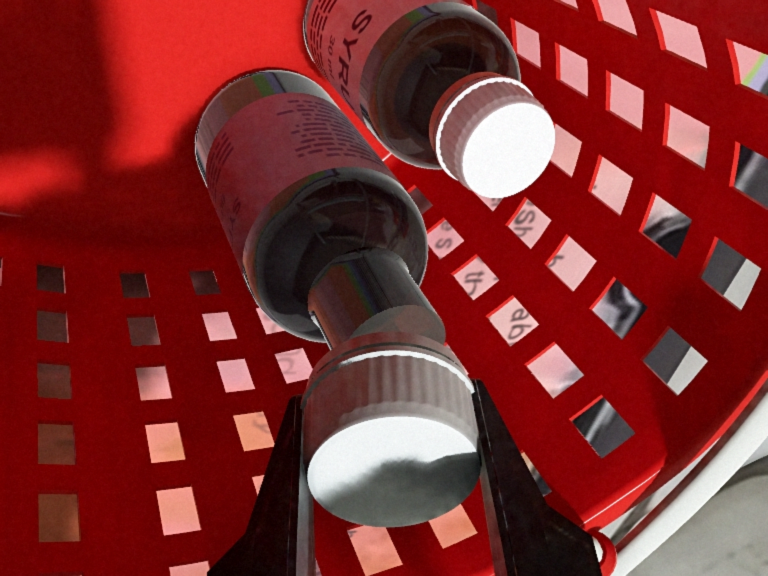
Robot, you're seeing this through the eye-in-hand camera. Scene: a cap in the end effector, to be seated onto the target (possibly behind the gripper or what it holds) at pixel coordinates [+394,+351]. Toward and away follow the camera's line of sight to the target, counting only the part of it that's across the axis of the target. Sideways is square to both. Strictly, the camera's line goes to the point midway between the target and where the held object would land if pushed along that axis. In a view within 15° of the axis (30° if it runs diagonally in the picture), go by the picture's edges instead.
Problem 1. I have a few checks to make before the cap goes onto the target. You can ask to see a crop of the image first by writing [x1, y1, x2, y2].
[220, 226, 570, 576]
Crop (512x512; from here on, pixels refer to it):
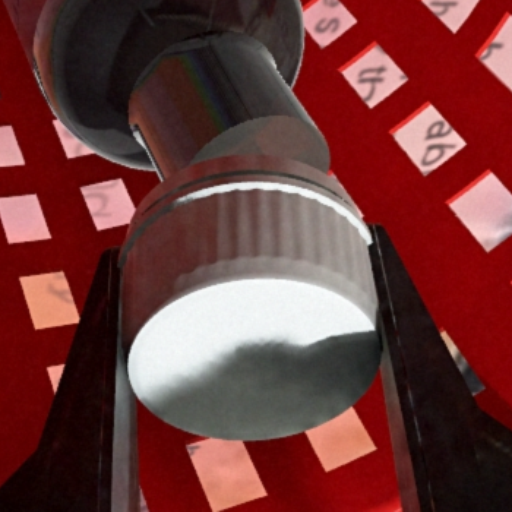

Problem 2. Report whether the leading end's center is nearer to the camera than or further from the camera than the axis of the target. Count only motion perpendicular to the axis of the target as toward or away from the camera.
nearer

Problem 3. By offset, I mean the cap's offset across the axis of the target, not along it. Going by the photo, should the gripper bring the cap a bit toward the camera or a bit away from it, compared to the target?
A bit away from the camera, 5.0 mm.

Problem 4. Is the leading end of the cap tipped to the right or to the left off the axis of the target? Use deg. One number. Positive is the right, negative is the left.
17

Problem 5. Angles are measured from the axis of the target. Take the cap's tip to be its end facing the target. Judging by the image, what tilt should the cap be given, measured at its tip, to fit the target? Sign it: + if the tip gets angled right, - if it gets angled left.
-17°
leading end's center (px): (244,240)
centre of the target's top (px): (254,183)
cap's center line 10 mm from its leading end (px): (249,303)
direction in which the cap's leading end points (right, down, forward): [-0.06, -0.62, 0.78]

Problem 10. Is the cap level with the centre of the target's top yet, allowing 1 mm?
no
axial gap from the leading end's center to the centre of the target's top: 12.2 mm
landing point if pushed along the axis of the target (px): (210,177)
